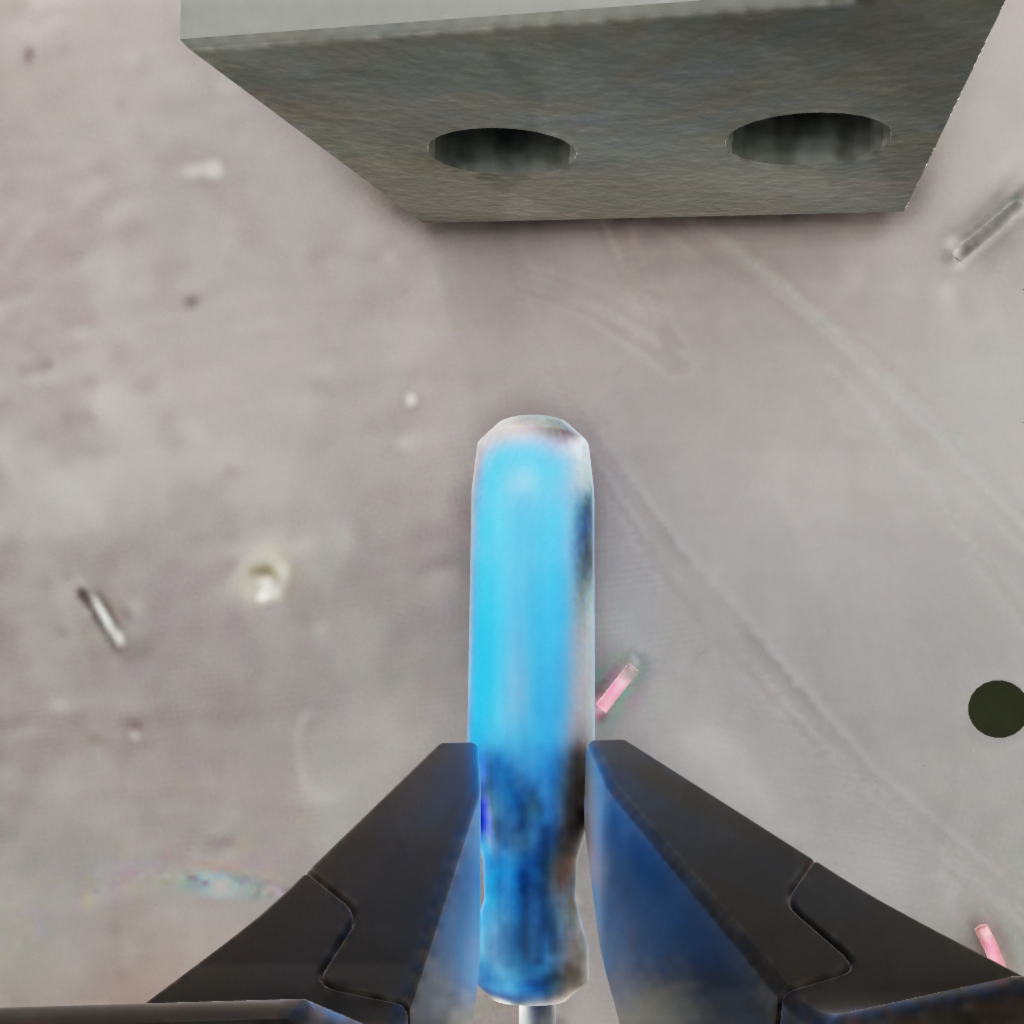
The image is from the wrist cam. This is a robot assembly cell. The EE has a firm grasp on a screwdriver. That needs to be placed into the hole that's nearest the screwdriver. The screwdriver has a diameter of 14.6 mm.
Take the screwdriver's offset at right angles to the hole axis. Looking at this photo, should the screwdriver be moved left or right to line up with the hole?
It should be moved left.

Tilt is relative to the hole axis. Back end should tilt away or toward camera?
away

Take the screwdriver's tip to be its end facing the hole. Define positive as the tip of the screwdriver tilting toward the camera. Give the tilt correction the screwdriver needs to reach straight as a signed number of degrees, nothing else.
16.9

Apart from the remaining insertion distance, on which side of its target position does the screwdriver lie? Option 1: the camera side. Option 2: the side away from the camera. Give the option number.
1

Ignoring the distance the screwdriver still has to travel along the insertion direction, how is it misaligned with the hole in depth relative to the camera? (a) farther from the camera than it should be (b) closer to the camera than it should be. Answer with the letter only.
b

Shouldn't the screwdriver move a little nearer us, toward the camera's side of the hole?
No
